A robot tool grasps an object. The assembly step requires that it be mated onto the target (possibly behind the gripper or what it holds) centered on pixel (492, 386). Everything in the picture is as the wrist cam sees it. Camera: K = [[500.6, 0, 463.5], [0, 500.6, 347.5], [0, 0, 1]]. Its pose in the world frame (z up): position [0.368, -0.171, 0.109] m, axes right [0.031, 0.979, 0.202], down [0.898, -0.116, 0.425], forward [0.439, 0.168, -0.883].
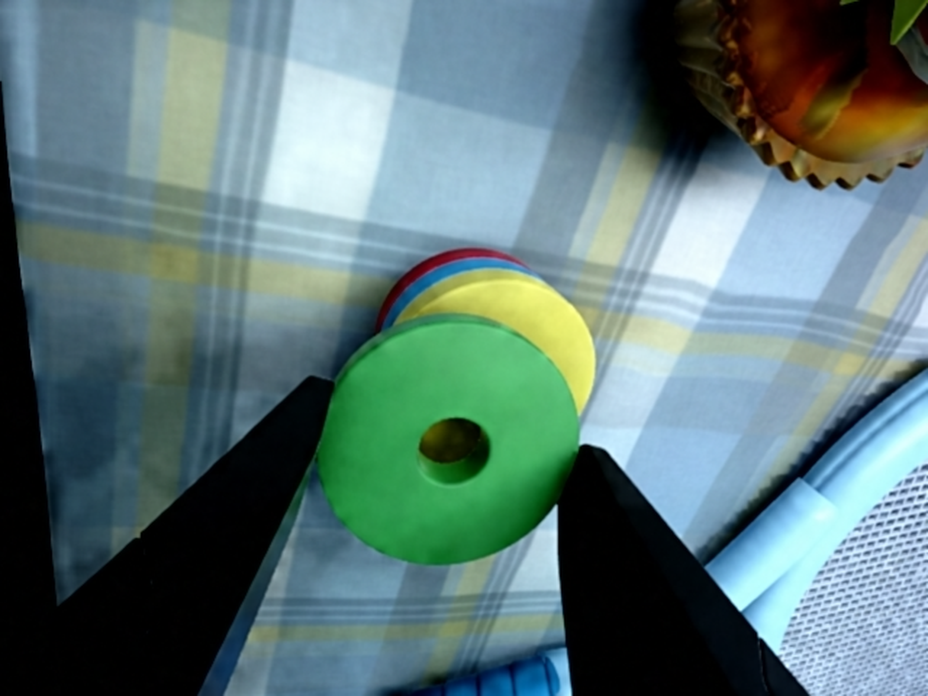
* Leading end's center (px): (447, 432)
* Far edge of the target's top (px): (522, 465)
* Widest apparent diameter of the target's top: 222 px
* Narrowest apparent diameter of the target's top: 185 px
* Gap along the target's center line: 10.1 mm
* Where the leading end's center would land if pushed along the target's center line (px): (438, 403)
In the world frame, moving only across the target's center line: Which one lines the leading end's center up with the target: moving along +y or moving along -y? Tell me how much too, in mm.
11.0 mm +y
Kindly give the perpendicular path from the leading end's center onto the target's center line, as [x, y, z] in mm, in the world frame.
[-2.2, 11.0, 0.0]
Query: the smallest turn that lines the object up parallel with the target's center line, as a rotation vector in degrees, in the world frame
[-1, 11, 0]
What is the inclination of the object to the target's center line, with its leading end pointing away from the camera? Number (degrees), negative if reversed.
10.6
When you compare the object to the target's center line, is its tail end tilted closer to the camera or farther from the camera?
Closer
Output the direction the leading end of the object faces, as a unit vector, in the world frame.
[0.19, 0.02, -0.98]
